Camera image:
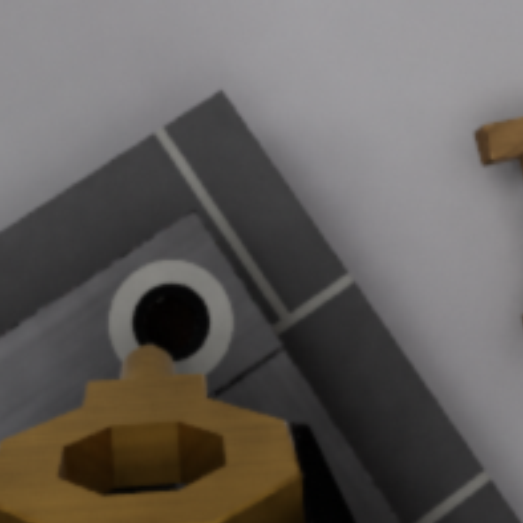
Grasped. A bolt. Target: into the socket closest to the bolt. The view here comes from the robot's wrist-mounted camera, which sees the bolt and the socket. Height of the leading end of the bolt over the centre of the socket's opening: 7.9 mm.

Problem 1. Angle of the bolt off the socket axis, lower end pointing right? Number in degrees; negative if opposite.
0.7
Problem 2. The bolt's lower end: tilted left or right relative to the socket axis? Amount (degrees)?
Right, 0.7 deg
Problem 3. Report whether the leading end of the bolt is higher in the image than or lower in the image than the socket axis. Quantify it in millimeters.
Lower, 4.5 mm
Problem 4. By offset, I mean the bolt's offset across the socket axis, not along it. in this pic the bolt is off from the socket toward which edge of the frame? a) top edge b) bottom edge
b
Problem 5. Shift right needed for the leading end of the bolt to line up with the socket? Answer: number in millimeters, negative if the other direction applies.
2.7
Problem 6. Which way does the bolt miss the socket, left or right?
left
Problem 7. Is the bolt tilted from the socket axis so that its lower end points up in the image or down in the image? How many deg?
Up, 20.5 deg
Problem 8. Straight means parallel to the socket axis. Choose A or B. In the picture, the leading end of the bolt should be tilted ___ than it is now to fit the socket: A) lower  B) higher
A
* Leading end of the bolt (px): (148, 359)
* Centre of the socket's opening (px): (171, 322)
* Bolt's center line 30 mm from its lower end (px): (145, 476)
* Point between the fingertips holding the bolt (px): (146, 449)
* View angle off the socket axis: 3.1 deg
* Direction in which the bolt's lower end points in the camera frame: [-0.07, -0.14, 0.99]
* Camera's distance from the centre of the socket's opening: 14.4 cm
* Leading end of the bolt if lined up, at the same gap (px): (172, 319)
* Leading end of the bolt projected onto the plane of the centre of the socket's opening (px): (148, 360)
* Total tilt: 20.5 deg
